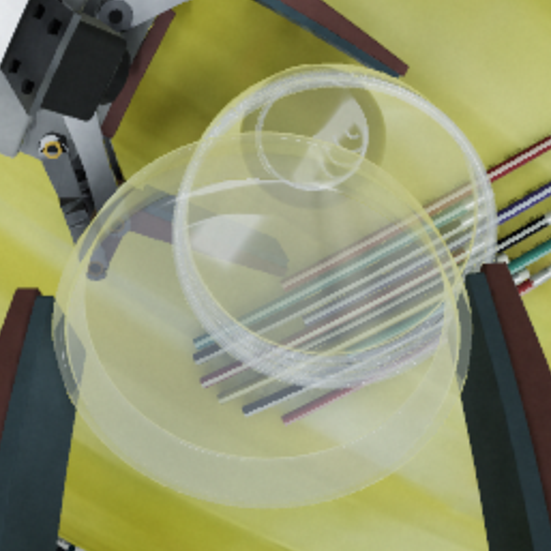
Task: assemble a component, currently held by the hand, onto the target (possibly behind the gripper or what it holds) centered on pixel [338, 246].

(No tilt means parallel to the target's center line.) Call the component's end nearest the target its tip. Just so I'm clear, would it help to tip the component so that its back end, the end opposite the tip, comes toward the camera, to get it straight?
Yes
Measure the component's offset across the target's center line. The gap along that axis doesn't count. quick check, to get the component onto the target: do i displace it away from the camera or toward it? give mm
toward the camera, 11.2 mm
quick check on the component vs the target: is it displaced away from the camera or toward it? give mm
away from the camera, 11.2 mm
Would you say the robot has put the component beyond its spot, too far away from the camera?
Yes
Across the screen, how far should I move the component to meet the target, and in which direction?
14.5 mm to the right
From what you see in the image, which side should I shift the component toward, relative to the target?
The right
